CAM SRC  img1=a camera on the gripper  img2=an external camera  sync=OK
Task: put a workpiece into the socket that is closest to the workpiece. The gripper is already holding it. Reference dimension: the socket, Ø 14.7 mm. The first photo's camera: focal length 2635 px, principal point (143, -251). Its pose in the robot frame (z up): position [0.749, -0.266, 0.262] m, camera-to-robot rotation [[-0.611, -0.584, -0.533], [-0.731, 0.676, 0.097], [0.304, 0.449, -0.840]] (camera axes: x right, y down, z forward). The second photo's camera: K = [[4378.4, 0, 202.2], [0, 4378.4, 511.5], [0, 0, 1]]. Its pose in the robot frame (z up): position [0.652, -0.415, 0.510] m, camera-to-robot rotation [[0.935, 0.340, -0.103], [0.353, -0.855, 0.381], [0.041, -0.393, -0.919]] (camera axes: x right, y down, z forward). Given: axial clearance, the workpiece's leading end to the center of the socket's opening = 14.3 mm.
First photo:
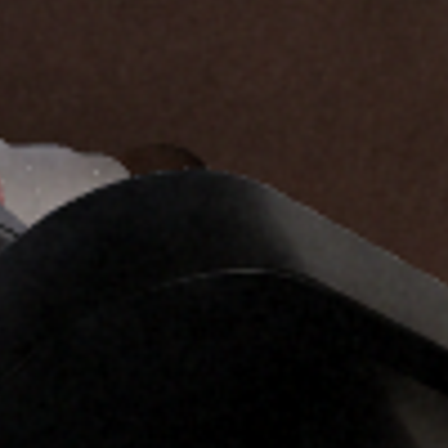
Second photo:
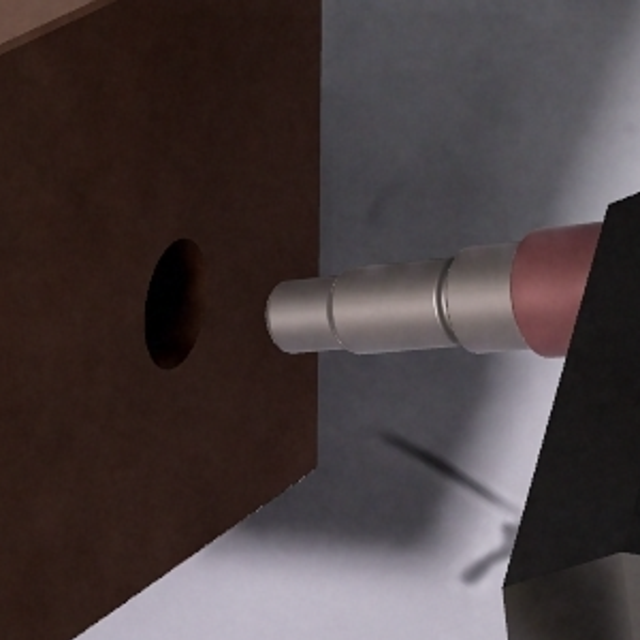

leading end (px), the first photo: (99, 198)
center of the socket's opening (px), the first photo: (150, 220)
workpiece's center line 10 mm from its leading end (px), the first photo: (52, 200)
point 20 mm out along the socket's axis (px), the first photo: (46, 166)
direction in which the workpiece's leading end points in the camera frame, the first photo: [0.38, 0.13, 0.91]
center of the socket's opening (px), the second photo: (176, 304)
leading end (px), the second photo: (282, 317)
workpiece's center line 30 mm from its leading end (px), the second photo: (517, 296)
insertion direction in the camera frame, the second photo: [-0.88, -0.17, 0.44]
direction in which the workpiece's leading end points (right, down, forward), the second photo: [-0.81, 0.05, 0.59]
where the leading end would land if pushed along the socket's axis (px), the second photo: (166, 297)
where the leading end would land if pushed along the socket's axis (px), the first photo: (171, 235)

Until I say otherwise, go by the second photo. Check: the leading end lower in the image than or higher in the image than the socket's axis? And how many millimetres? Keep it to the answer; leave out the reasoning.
higher, 0.5 mm

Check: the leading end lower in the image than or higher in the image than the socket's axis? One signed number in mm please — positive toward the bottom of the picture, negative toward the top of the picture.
-0.5

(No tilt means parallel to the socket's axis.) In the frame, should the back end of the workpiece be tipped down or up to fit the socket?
down

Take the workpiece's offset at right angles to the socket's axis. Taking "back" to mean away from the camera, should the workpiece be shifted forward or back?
back

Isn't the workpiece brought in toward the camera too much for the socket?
Yes

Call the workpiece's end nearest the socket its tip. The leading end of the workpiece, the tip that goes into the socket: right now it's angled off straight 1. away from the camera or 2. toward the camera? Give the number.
1

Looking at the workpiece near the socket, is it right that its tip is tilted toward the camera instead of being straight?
No
